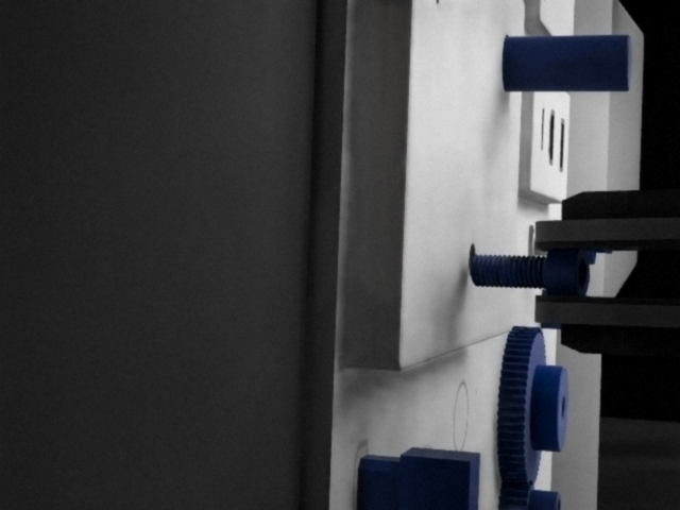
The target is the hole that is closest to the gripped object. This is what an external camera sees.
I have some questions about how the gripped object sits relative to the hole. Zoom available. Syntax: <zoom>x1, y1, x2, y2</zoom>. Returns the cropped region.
<zoom>400, 200, 580, 380</zoom>
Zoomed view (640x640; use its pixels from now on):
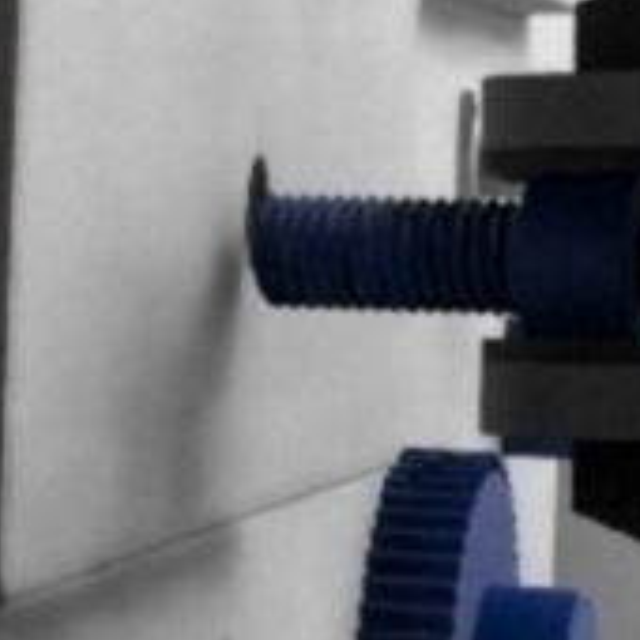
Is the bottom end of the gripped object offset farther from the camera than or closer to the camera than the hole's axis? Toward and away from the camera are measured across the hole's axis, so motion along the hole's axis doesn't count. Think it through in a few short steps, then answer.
Leading end at (271, 250), hole at (258, 216)
Gap along the axis ≈ 2.9 mm
Pushed straight in, it lands at (232, 249)
Its miss has a component of 24.9 px closer to the camera
Scale that way ≈ 2.58 px/mm
Offset = 24.9 / 2.58 = 9.7 mm
So: Closer
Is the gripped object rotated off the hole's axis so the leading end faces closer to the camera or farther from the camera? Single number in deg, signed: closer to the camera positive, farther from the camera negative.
-11
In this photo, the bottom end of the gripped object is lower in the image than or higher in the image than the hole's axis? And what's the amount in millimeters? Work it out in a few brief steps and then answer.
Leading end at (271, 250), hole at (258, 216)
Gap along the axis ≈ 2.9 mm
Pushed straight in, it lands at (232, 249)
Its miss has a component of 33.4 px down in the image
Scale that way ≈ 13.62 px/mm
Offset = 33.4 / 13.62 = 2.5 mm
So: Lower, 2.5 mm
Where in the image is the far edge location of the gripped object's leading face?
(292, 251)
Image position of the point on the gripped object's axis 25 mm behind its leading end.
(608, 260)
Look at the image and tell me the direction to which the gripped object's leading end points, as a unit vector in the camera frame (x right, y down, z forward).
[-0.89, -0.02, 0.46]
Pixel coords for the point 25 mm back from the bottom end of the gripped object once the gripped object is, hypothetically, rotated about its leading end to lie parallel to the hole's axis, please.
(621, 265)
